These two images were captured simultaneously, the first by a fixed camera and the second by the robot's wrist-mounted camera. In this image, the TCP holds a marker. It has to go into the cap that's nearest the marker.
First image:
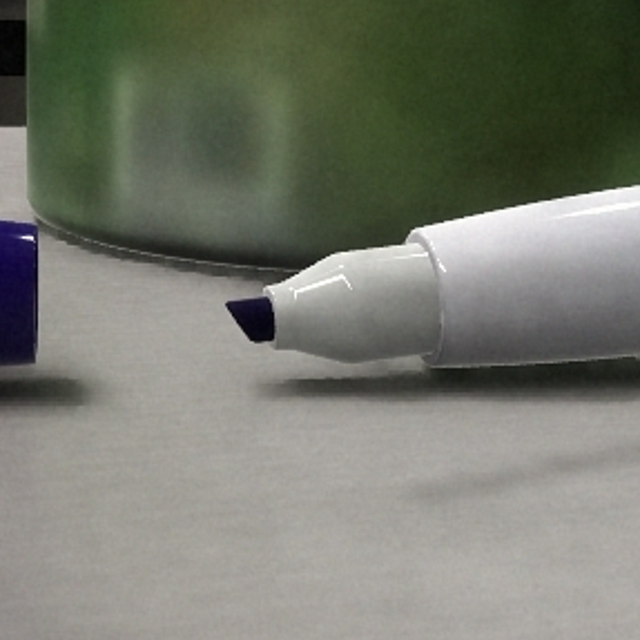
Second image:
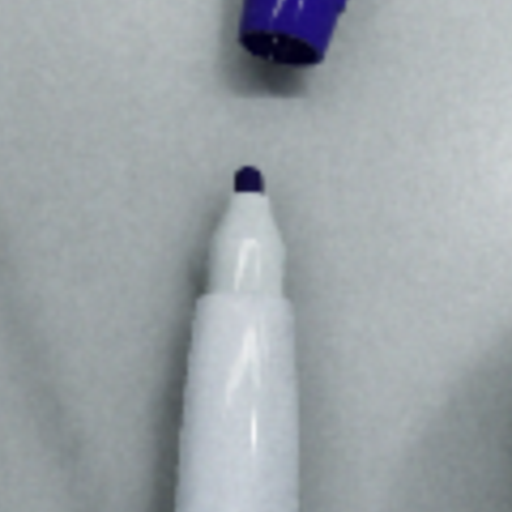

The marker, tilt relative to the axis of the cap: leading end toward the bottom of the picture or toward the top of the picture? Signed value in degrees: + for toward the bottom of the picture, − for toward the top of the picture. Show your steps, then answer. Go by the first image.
Leading end at [226, 315]
30 mm back along its center line: [495, 281]
If it were straight, that would be at [509, 317]
The difference has a component of 36.7 px toward the top of the picture
At about 9.31 px/mm, that's 36.7 / 9.31 = 3.9 mm
Its rear end leans asin(3.9 / 30) = 7° that way, so its leading end points toward the bottom of the picture
So: 7
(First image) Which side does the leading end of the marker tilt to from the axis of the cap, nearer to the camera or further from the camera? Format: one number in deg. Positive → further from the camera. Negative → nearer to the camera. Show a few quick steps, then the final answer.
If it were straight, the marker would be seen about 93° from end-on
It's seen about 103° from end-on
Its rear end leans 103 - 93 = 10° further from the camera, so its leading end points nearer to the camera
So: -10
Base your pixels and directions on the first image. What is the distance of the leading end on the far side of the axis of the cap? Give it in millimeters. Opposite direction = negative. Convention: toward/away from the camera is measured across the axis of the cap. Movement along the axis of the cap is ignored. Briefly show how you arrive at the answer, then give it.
The first image: leading end at [226, 315], cap at [36, 294]
The second image: leading end at [248, 168], cap at [280, 48]
Let g be the gap along the axis, d the offset away from the first image's camera, and s the offset downward in the first image
s ≈ 2.1 mm
In the first image it looks 19.5 mm out along the axis: 1.0 g + 0.03 d = 19.5
In the second image it looks -0.2 mm across the axis (right is positive): 0.97 d - 0.23 s = -0.2
Solving: g = 19.5 mm, d = 0.3 mm
So: 0.3
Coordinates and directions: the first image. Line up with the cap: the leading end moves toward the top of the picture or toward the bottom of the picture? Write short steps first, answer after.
Leading end at [226, 315], cap at [36, 294]
Gap along the axis ≈ 19.5 mm
Pushed straight in, it lands at [36, 314]
Its miss has a component of 20.0 px toward the bottom of the picture
Scale that way ≈ 9.68 px/mm
Offset = 20.0 / 9.68 = 2.1 mm
So: up
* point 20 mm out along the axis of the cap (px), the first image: [231, 296]
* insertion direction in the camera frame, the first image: [-0.99, -0.01, -0.16]
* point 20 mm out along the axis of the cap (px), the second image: [249, 168]
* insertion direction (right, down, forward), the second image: [0.25, -0.97, 0.05]
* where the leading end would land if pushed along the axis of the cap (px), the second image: [277, 53]
